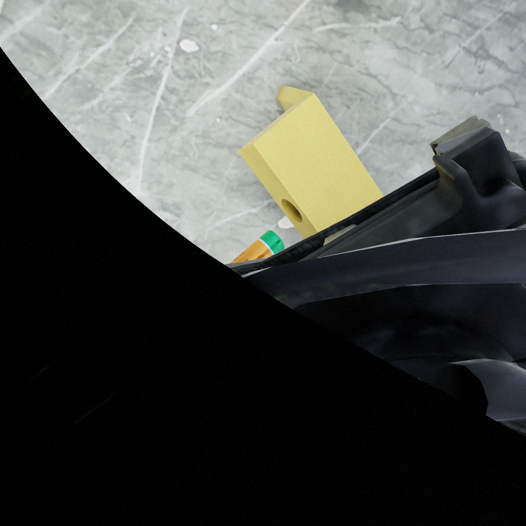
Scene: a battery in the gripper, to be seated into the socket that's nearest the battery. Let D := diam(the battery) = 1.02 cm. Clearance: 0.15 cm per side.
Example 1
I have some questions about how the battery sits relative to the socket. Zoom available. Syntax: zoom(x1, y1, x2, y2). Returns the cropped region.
zoom(250, 170, 400, 320)
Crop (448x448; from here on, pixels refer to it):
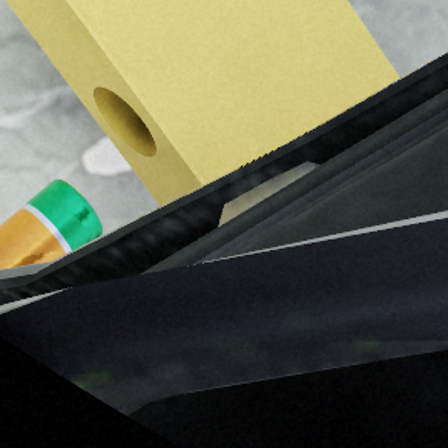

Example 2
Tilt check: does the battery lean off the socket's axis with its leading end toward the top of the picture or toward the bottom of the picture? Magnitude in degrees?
Down, 0.8°

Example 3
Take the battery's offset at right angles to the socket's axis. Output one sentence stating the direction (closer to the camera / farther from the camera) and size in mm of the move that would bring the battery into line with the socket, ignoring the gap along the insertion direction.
Move it 14.1 mm farther from the camera.

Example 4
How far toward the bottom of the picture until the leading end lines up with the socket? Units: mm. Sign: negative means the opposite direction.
-4.7

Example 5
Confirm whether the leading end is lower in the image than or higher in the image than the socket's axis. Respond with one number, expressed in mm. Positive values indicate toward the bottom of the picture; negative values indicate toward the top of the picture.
+4.7

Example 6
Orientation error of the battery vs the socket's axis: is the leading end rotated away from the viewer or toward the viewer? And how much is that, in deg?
Toward, 0.5°
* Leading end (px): (85, 200)
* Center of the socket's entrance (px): (124, 122)
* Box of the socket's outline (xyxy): [93, 86, 156, 157]
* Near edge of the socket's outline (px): (135, 111)
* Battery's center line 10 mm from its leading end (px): (31, 247)
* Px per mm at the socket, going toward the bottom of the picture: 6.8
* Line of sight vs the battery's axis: 75.0°
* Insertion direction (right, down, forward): [0.73, -0.65, 0.21]
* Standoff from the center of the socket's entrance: 16.3 mm
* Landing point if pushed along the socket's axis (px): (170, 125)
